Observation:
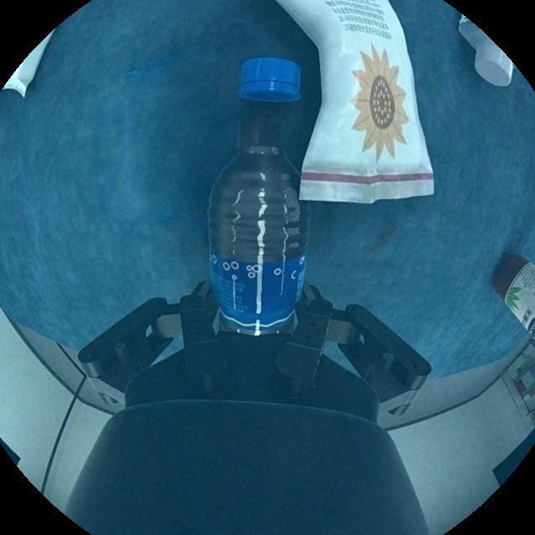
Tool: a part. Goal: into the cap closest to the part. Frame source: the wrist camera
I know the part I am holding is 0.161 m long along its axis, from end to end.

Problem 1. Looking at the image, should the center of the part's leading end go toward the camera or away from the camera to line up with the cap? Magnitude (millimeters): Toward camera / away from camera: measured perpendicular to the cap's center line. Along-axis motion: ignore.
Hard to tell from this view: probably between 3 mm toward and 9 mm away. I'd look again from closer, or from another side.

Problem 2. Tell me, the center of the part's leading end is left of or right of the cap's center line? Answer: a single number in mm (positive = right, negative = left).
-3

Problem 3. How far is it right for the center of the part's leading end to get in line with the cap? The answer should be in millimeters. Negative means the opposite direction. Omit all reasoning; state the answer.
3

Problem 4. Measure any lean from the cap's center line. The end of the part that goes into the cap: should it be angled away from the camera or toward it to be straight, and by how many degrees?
Toward the camera, 7°

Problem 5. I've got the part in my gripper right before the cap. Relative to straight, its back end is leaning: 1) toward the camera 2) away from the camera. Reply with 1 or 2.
1
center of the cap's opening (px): (269,96)
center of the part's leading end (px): (262,121)
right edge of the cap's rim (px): (293,98)
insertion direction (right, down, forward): [0.05, -0.84, -0.54]
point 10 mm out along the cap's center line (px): (268,113)
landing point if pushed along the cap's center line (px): (264,94)
